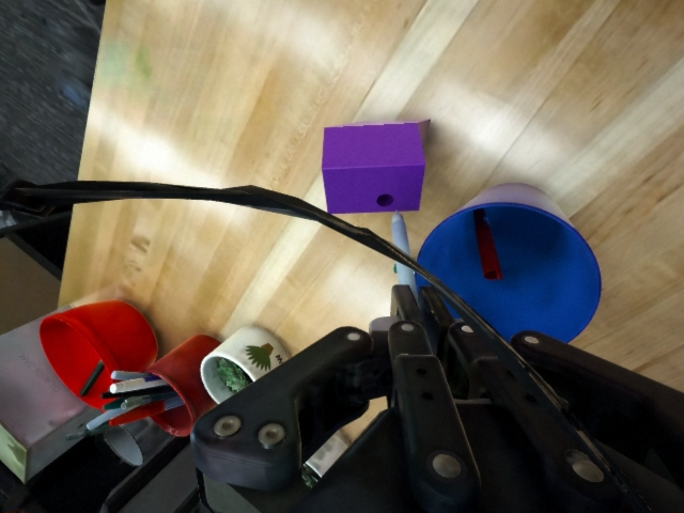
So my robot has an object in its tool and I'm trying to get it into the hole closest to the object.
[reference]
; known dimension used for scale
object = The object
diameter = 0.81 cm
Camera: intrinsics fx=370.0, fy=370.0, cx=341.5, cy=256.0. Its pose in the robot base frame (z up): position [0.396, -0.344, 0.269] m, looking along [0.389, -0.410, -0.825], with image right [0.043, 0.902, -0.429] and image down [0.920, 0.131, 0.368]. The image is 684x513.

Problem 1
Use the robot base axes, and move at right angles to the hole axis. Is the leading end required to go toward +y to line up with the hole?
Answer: No
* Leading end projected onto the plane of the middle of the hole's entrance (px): x=395, y=201
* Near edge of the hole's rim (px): x=384, y=194
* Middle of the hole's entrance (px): x=385, y=200
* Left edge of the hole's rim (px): x=376, y=201
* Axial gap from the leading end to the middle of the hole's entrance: 7 mm
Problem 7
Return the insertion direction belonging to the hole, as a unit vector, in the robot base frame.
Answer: [-0.49, -0.35, -0.80]
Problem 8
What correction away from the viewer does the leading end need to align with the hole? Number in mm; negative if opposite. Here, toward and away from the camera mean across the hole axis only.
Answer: -2
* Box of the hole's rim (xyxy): [376, 194, 393, 206]
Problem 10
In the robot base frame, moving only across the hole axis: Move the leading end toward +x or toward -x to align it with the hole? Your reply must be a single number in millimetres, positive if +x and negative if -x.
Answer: -1
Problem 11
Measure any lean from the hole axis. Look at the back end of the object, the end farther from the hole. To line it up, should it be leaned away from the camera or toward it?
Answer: Away
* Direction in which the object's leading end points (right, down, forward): [0.02, -0.71, 0.71]
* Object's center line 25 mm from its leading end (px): x=400, y=238
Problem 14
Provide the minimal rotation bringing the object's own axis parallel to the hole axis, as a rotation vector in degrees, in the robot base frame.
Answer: [0, 7, -3]
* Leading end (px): x=396, y=210
